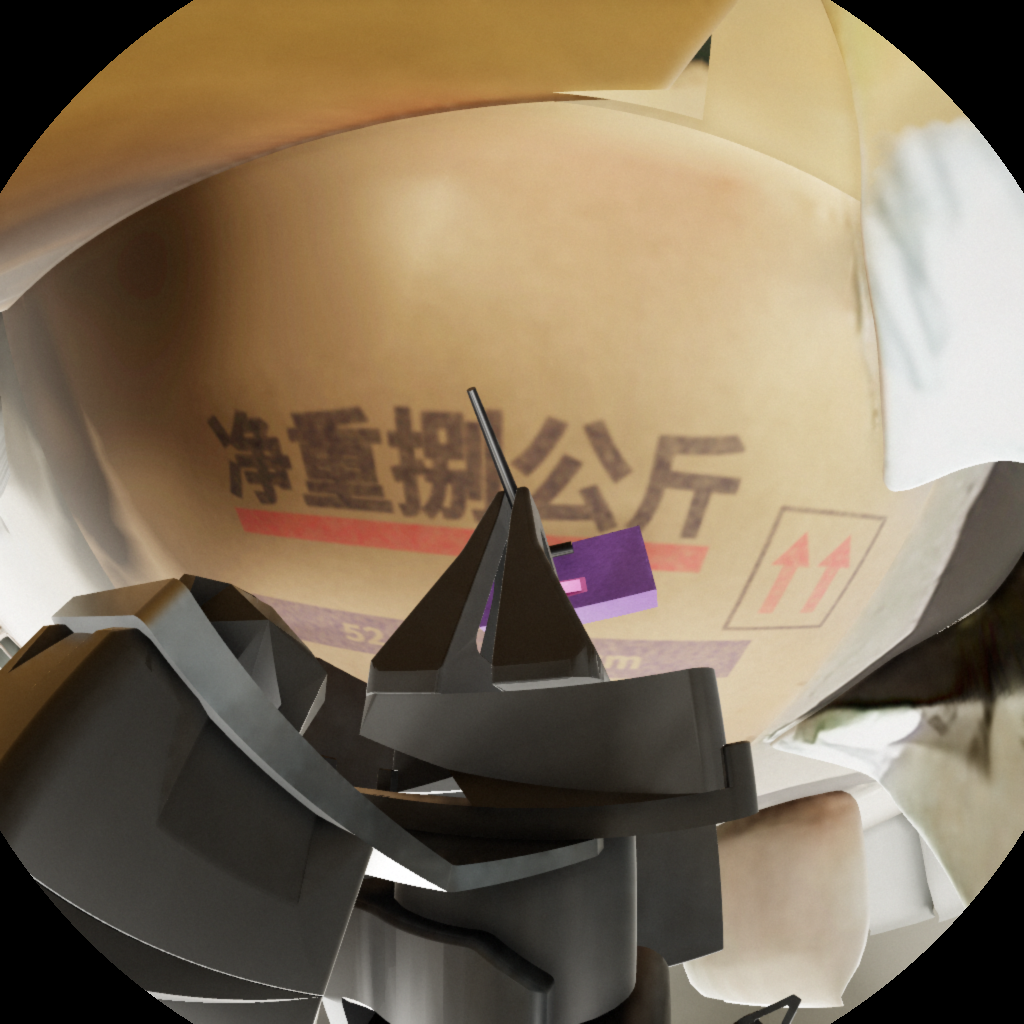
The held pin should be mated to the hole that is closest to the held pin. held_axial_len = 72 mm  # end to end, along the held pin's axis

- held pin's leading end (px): (538, 559)
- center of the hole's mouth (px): (547, 592)
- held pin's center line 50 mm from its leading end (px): (496, 452)
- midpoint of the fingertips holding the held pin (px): (517, 500)
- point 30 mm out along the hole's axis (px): (526, 562)
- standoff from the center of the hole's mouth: 24.6 mm
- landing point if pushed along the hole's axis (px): (554, 583)
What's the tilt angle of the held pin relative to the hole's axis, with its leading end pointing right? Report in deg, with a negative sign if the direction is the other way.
-1
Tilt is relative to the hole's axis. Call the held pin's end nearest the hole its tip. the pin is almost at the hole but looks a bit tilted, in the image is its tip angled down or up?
its tip is angled down.
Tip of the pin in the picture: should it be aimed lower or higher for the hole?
higher
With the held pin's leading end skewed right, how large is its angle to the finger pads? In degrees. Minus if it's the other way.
0
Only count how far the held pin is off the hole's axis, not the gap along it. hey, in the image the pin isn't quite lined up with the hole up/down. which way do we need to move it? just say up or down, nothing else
down
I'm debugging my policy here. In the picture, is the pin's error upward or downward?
Upward
